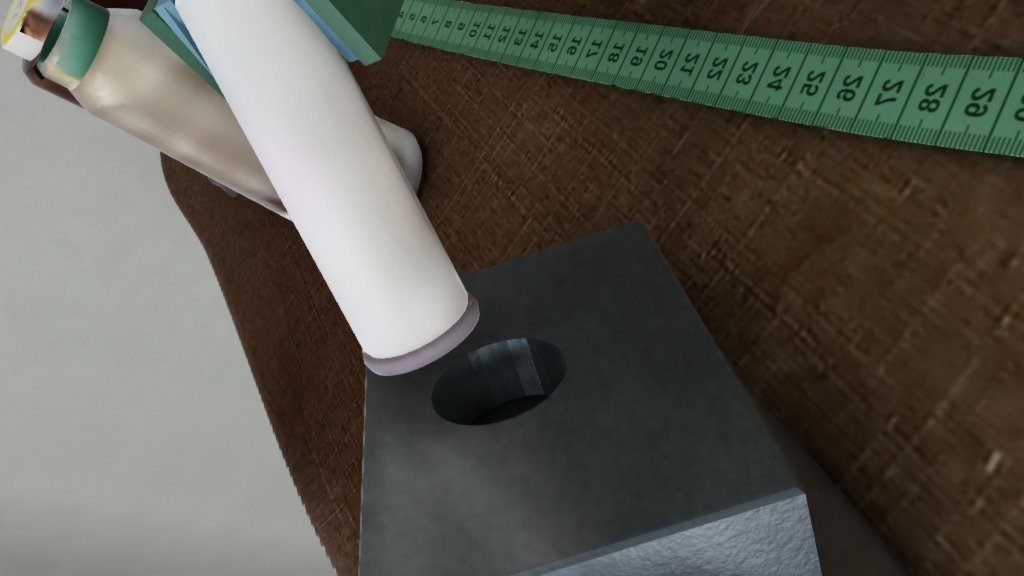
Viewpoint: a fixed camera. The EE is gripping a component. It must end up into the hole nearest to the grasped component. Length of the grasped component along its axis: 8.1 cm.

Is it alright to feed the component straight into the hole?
No. Tilt the component's back end 7° right and 5° to the near side, pivoting on its leading end. Shift the component 9.7 mm right and 9.8 mm to the near side. Then guide it straight in.
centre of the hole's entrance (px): [498, 379]
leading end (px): [424, 337]
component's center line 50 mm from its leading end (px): [286, 90]
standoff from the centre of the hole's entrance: 8.0 mm
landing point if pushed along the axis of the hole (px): [438, 372]
